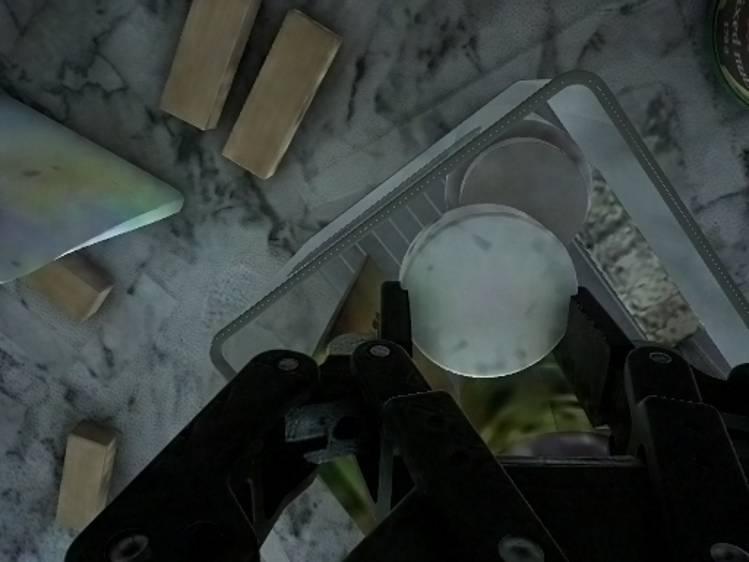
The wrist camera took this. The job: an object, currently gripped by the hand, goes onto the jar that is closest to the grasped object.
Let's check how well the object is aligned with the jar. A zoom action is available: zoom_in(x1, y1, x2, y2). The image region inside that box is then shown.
zoom_in(200, 10, 610, 420)
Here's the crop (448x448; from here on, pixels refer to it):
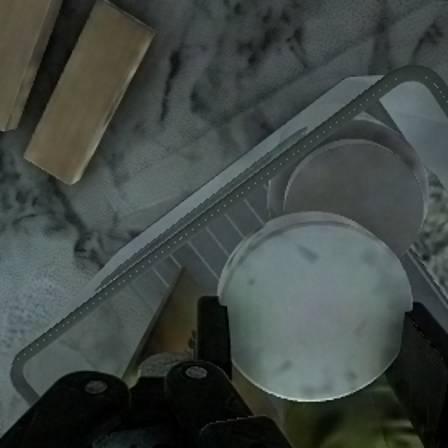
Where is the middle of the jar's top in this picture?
[352, 213]
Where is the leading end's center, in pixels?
[306, 299]
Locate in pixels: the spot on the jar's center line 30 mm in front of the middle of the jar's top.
[365, 239]
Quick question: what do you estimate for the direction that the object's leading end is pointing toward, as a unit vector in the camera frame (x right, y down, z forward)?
[0.01, -0.29, 0.96]
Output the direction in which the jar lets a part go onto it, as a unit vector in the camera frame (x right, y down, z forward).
[0.13, -0.34, 0.93]
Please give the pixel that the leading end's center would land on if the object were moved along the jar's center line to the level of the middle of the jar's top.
[302, 260]
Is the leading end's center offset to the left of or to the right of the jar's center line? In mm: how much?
Left, 18.2 mm
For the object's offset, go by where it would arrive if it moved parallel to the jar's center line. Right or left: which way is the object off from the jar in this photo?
It's off to the left.
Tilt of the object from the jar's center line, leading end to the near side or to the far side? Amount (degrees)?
Far side, 1°
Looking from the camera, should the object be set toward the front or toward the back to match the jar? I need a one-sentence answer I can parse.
It should be set toward the front.
